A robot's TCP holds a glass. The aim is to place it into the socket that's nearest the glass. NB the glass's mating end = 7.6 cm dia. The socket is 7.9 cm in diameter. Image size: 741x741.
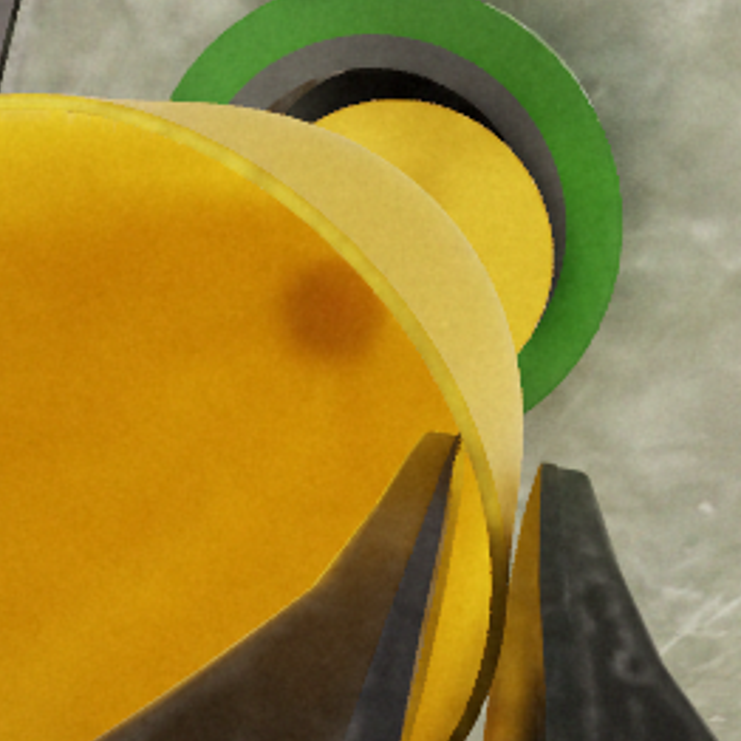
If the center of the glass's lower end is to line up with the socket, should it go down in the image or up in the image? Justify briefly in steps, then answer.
Leading end at (397, 254), socket at (372, 227)
Gap along the axis ≈ 2.7 mm
Pushed straight in, it lands at (398, 252)
Its miss has a component of 23.8 px down in the image
Scale that way ≈ 3.95 px/mm
Offset = 23.8 / 3.95 = 6.0 mm
So: up
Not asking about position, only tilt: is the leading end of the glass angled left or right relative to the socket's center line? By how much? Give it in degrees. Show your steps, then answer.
Leading end at (397, 254)
50 mm back along its center line: (347, 296)
If it were straight, that would be at (358, 309)
The difference has a component of 10.2 px left
At about 4.98 px/mm, that's 10.2 / 4.98 = 2.0 mm
Its rear end leans asin(2.0 / 50) = 2° that way, so its leading end points right
So: 2 degrees right
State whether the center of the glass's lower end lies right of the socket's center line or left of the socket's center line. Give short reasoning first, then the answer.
Leading end at (397, 254), socket at (372, 227)
Gap along the axis ≈ 2.7 mm
Pushed straight in, it lands at (398, 252)
Its miss has a component of 26.8 px right
Scale that way ≈ 4.0 px/mm
Offset = 26.8 / 4.0 = 6.7 mm
So: right
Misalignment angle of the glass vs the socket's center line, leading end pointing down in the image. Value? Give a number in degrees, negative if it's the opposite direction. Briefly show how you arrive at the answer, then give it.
Leading end at (397, 254)
50 mm back along its center line: (347, 296)
If it were straight, that would be at (358, 309)
The difference has a component of 12.0 px up in the image
At about 4.85 px/mm, that's 12.0 / 4.85 = 2.5 mm
Its rear end leans asin(2.5 / 50) = 3° that way, so its leading end points down in the image
So: 3
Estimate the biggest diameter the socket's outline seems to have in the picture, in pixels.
317
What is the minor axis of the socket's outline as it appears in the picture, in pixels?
304
